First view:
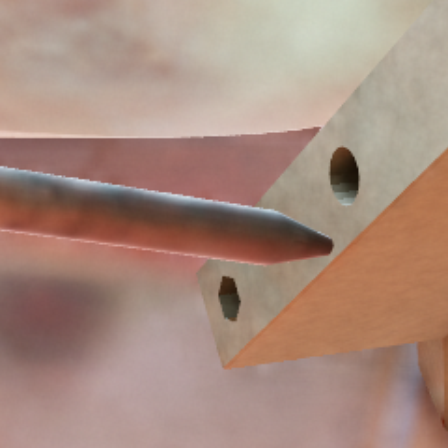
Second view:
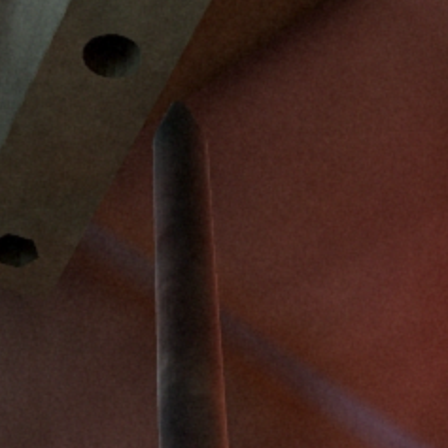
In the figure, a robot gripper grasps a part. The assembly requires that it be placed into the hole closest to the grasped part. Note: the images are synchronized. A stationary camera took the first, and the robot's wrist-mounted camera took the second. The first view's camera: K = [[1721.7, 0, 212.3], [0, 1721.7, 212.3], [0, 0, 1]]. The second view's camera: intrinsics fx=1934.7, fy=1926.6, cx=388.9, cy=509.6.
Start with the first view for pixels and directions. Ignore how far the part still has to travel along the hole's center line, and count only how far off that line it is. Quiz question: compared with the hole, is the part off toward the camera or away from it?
Toward it

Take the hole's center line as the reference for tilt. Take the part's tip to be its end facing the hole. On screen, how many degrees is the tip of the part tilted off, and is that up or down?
12°, down

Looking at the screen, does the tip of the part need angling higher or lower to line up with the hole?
Higher

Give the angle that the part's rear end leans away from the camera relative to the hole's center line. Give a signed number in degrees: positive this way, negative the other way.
-14

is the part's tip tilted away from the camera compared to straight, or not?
yes

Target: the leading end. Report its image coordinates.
[327, 246]

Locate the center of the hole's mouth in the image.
[344, 176]

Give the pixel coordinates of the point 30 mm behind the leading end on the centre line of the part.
[89, 209]

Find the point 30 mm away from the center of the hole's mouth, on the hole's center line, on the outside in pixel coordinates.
[79, 200]

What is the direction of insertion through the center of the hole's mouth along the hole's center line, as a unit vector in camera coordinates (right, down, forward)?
[0.90, -0.09, 0.43]

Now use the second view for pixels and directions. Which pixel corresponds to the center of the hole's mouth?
[112, 56]

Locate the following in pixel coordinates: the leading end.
[178, 109]

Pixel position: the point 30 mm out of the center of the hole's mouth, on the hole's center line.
[101, 272]

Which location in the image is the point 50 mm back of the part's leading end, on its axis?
[182, 373]

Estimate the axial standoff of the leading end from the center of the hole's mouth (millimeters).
4.4 mm

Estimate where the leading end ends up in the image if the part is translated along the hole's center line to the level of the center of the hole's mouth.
[179, 79]

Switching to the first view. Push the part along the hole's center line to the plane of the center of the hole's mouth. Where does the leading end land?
[364, 242]
